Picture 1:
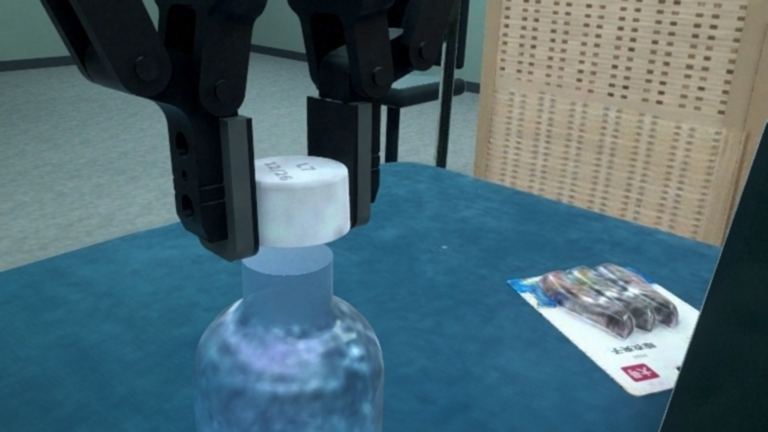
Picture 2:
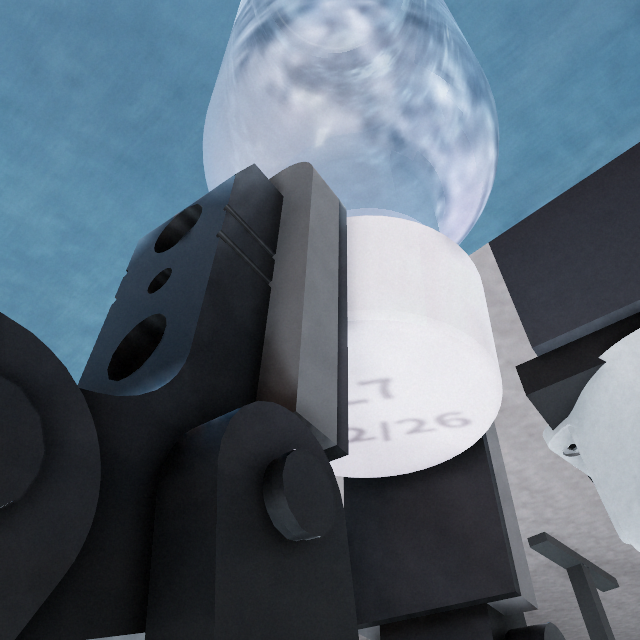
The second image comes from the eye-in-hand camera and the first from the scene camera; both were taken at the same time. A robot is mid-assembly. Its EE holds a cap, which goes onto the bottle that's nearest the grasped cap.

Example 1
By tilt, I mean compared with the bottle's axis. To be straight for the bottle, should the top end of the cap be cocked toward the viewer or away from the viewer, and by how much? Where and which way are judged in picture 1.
Toward the viewer, 3°
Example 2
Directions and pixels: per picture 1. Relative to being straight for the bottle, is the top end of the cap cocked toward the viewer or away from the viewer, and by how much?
Away from the viewer, 3°
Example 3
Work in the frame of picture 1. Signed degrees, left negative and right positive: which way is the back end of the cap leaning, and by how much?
-2°
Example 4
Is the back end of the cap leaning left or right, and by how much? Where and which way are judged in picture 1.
Left, 2°
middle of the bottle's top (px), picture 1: [287, 255]
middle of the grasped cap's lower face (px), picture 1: [293, 227]
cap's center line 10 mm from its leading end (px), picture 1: [292, 194]
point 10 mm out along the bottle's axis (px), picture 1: [287, 222]
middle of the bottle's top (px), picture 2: [361, 282]
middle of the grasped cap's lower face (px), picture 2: [364, 310]
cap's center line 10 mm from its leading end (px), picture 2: [367, 365]
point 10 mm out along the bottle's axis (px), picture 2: [367, 328]
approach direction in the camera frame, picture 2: [-0.03, -0.69, 0.73]
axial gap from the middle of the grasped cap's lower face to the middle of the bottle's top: 8 mm
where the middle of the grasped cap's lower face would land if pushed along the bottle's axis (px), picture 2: [360, 273]
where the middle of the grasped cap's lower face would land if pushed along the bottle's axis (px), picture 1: [293, 254]
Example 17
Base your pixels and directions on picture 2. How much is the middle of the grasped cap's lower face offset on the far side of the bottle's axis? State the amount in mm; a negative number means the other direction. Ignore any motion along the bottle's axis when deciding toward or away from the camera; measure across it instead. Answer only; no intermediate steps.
-2
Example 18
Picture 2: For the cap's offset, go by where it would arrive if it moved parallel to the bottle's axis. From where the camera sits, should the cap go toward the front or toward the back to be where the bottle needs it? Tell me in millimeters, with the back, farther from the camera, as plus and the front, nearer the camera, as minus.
+2 mm
